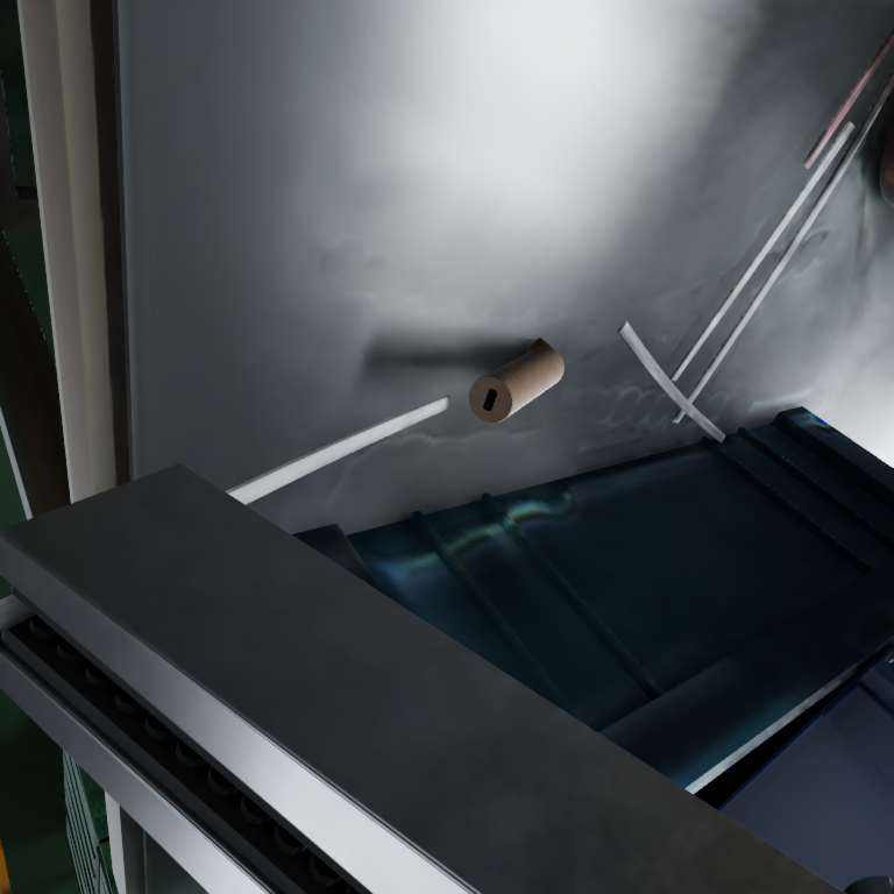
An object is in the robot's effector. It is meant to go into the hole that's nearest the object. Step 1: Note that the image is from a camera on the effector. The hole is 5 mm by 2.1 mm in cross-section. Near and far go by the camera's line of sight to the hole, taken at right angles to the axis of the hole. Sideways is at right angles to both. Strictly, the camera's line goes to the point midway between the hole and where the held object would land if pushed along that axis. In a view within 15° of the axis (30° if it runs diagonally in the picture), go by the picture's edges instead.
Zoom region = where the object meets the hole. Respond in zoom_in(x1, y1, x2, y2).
zoom_in(390, 320, 550, 480)
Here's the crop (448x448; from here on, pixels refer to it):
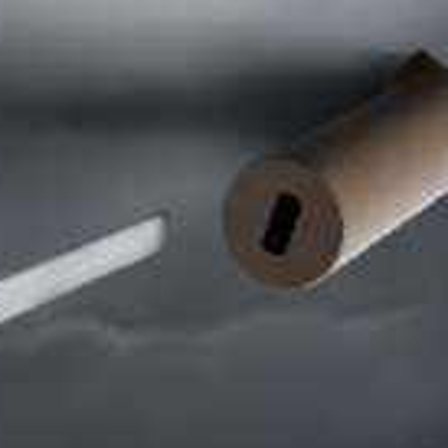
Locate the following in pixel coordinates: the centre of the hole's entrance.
(281, 224)
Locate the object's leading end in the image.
(159, 230)
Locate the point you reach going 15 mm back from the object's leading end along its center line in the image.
(73, 272)
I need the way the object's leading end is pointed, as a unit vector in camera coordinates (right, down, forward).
[0.40, -0.25, 0.88]
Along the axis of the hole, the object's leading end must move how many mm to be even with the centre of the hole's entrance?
1.2 mm
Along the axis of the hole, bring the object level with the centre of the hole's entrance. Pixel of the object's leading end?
(166, 226)
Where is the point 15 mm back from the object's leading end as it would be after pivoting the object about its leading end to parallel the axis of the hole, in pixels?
(65, 282)
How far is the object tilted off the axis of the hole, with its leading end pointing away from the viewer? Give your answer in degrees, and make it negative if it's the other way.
4
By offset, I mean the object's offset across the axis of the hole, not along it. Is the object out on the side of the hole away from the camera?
Yes
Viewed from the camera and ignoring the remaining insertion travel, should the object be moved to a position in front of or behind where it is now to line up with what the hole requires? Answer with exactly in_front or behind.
in_front
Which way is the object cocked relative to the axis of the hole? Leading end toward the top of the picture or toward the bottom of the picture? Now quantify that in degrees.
1 degree down
